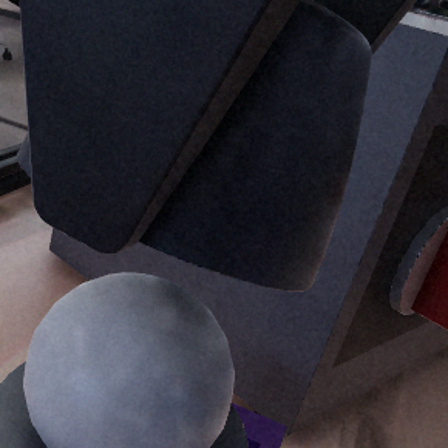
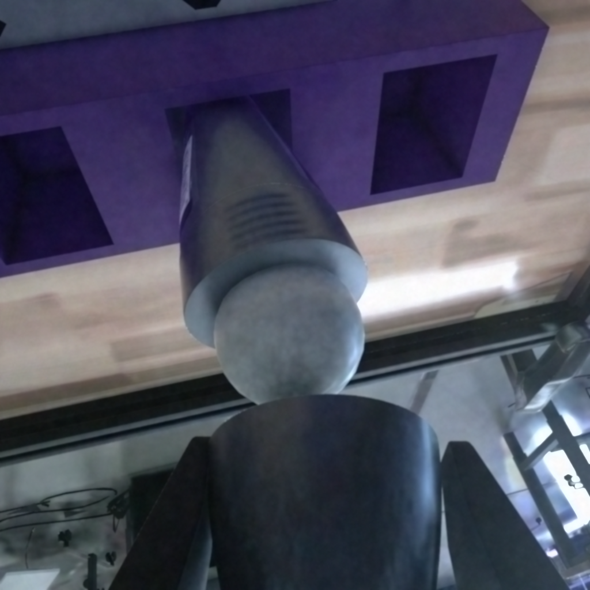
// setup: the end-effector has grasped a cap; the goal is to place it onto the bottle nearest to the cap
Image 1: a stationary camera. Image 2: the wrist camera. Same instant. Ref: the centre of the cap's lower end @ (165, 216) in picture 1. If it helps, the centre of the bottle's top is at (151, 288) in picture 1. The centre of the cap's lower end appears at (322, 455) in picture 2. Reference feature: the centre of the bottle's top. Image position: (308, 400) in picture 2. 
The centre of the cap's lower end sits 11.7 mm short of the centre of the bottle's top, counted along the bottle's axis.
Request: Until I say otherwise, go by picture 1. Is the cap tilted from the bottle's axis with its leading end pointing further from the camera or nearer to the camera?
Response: nearer
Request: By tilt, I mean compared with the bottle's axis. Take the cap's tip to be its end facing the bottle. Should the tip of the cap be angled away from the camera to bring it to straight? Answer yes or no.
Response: yes
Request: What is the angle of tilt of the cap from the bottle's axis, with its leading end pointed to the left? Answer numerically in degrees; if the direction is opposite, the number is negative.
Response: 9.5
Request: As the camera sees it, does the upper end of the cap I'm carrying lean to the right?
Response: Yes
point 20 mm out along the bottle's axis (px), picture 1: (183, 162)
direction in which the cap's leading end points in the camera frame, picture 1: [-0.39, 0.88, 0.27]
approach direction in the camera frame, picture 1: [-0.21, 0.87, 0.45]
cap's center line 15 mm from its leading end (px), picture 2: (325, 534)
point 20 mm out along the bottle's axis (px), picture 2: (334, 496)
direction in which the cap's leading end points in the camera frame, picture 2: [0.00, -0.73, 0.68]
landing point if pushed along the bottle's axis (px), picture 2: (307, 402)
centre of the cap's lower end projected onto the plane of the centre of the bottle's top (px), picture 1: (147, 286)
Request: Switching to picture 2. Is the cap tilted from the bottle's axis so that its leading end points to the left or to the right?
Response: right
